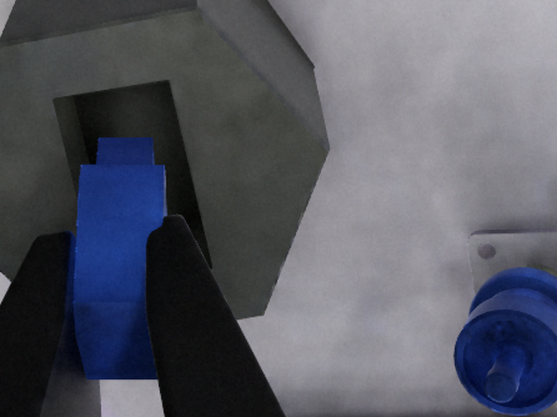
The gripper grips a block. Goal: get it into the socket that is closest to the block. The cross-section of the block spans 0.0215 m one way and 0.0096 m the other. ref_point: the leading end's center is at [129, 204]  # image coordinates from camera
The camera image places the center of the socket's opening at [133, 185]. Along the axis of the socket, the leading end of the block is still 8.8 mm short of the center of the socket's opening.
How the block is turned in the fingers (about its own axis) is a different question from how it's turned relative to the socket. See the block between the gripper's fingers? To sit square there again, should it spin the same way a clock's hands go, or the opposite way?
It should spin the opposite way to a clock's hands, by 9°.

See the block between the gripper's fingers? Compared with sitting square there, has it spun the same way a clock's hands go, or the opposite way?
It has spun the same way as a clock's hands, by 9°.

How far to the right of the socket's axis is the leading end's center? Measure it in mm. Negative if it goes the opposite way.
-0.3

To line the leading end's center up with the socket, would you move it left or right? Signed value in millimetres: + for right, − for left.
0.3

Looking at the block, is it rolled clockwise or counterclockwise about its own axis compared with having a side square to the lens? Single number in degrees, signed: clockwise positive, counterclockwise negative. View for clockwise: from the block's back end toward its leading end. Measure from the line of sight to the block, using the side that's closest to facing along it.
-6

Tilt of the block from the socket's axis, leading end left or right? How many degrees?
left, 1 deg

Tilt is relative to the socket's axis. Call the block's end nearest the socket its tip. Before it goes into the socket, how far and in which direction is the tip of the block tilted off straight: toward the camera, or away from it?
6° toward the camera

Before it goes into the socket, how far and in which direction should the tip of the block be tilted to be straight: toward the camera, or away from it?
6° away from the camera

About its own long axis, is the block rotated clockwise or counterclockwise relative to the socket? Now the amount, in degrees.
clockwise, 10 deg

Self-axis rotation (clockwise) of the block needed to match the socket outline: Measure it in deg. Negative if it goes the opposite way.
-10

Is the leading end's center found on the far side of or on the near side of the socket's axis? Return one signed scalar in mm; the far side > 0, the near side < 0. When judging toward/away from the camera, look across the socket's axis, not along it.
-1.5

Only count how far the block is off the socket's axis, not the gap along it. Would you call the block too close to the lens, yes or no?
Yes

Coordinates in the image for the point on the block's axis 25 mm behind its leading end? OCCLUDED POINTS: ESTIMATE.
[120, 332]

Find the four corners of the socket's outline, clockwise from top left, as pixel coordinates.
[51, 98], [169, 76], [212, 269], [99, 288]

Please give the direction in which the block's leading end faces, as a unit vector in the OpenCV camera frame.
[0.04, -0.40, 0.92]

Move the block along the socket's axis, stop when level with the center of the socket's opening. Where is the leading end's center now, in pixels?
[132, 173]
